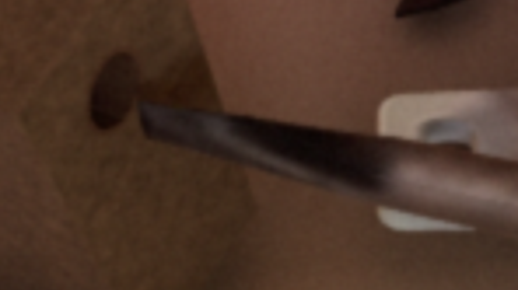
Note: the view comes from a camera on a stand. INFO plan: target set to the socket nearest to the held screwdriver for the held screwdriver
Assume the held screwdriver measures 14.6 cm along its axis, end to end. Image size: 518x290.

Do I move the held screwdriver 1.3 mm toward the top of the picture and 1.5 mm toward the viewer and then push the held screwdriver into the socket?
Not yet. Tilt the held screwdriver's back end 6° toward the bottom of the picture and 7° toward the viewer, pivoting on its leading end. Then make that move, and guide it straight in.
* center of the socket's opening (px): [115, 91]
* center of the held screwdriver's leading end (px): [142, 119]
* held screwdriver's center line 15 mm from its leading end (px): [329, 159]
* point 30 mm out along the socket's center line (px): [484, 212]
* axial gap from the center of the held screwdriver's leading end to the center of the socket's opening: 2.3 mm
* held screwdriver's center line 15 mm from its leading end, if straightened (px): [311, 176]
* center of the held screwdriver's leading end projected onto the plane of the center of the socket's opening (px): [119, 111]
